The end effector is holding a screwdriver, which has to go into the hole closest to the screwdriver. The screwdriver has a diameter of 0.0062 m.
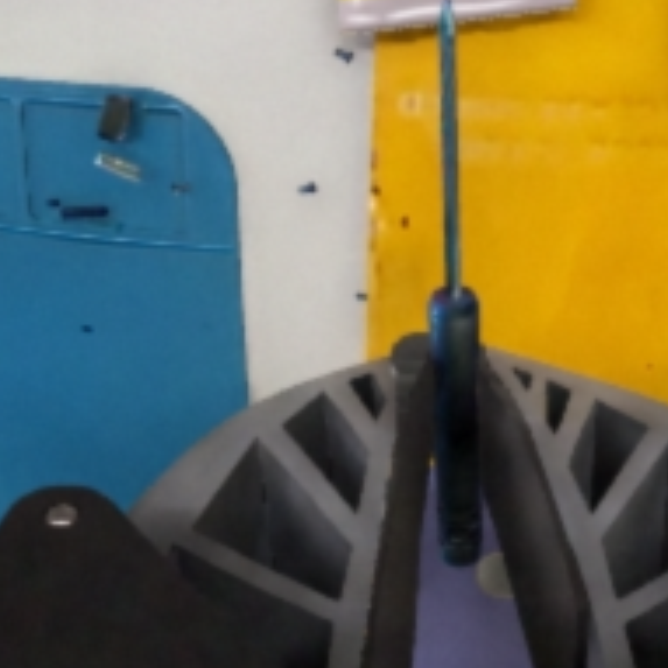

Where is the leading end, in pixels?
(460, 554)
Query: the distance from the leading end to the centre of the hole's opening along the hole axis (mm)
8.5 mm
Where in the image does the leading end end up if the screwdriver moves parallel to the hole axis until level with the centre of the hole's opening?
(457, 583)
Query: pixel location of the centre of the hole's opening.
(504, 574)
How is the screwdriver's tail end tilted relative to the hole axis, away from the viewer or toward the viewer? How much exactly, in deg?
away, 10°
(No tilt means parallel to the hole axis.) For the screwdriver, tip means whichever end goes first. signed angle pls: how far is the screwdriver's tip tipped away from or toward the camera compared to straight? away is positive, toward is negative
-10°
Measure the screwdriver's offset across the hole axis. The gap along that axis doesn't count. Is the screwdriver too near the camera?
Yes
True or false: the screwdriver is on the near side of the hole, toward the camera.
True
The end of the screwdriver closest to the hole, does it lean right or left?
It leans right.
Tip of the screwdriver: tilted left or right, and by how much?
Right by 5°
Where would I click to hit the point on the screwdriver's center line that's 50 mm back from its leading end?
(452, 258)
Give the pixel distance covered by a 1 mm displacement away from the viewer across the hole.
5.3
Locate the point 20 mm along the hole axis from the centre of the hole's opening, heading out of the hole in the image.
(516, 501)
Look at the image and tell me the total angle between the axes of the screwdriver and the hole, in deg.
11°
